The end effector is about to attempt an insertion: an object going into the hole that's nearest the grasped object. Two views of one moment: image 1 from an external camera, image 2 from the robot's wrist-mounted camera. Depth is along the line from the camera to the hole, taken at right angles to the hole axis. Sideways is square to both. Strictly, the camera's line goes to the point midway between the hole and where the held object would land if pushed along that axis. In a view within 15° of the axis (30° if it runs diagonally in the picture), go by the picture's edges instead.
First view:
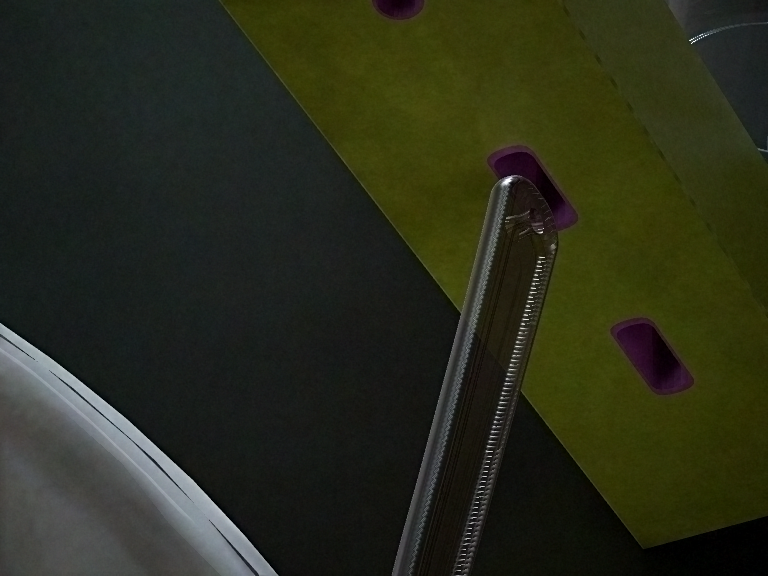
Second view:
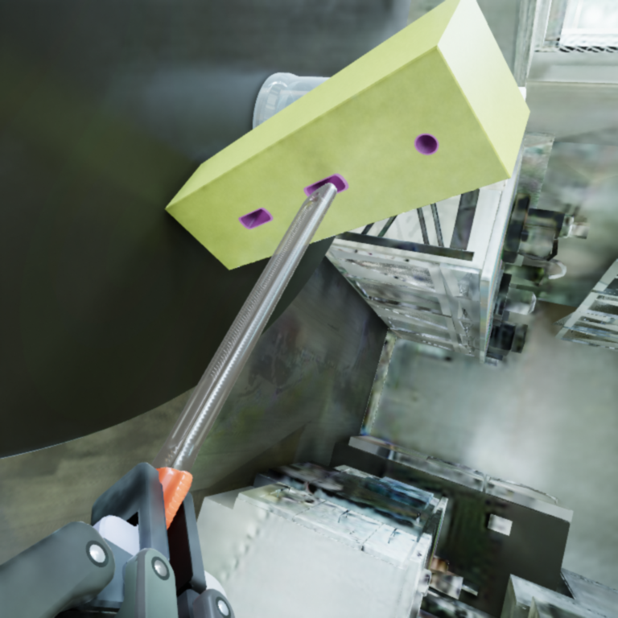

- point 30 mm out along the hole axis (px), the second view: (304, 225)
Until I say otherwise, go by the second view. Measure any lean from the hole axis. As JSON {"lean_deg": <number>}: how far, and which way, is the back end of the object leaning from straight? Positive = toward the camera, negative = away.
{"lean_deg": 10}
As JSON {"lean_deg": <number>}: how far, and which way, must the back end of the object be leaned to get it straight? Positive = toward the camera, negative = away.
{"lean_deg": -10}
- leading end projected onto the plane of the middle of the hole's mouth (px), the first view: (531, 188)
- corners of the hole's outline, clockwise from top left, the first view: (489, 160), (527, 148), (576, 218), (539, 230)
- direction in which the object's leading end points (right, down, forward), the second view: [0.33, -0.69, 0.64]
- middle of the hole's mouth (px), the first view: (533, 189)
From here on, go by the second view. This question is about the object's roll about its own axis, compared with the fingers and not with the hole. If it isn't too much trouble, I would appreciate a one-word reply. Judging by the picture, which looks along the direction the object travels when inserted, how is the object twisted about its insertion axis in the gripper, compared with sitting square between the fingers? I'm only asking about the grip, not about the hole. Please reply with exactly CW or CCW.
CCW
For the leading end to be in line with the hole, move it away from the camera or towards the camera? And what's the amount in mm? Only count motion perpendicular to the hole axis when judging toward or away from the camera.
0.5 mm away
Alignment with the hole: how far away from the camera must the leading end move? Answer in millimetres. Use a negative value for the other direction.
+0.5
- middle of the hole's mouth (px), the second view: (325, 188)
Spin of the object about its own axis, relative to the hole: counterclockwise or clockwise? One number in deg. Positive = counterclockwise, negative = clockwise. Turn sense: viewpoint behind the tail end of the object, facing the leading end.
+4
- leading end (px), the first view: (531, 195)
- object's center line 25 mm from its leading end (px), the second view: (309, 215)
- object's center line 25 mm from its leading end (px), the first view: (512, 266)
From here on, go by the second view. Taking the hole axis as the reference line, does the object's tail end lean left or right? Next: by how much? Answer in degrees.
0°
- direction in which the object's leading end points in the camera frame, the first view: [0.20, -0.66, 0.72]
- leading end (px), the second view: (324, 190)
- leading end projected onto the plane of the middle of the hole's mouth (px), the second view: (325, 187)
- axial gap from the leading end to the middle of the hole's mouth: 2.1 mm
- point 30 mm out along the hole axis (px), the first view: (529, 286)
